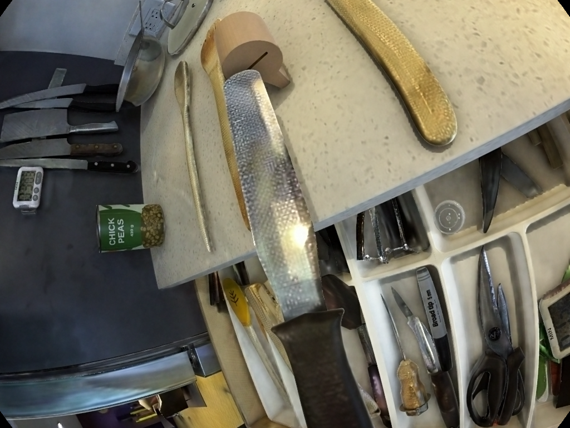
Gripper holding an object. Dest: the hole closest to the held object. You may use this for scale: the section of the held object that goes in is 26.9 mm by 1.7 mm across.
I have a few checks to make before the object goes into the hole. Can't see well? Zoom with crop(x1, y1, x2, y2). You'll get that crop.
crop(160, 0, 340, 180)
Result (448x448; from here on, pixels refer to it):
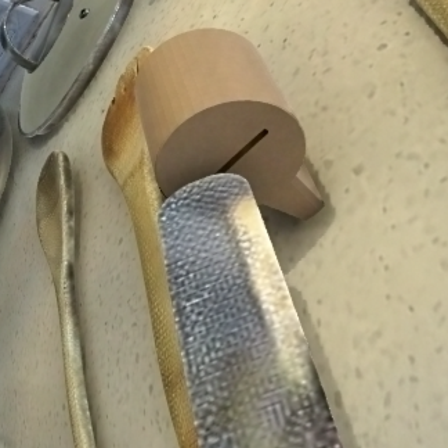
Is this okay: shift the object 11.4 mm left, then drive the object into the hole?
No. That move goes the wrong way. Swing the object's rear end 6° to the far side, pivoting on its leading end. Twist it 28° counterclockwise, as seen from its rear end. Shift the object 11.4 mm right. Then push it straight in.
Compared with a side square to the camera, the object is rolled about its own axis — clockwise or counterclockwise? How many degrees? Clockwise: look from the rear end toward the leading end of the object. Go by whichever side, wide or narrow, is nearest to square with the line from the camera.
7° counterclockwise
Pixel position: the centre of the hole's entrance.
(232, 161)
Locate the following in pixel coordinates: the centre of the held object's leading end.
(196, 182)
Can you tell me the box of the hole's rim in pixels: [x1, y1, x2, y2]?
[198, 128, 267, 193]
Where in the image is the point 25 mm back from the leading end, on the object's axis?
(212, 234)
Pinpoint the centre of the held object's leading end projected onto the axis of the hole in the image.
(235, 168)
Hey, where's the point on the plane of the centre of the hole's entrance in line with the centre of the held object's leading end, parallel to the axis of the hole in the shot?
(193, 174)
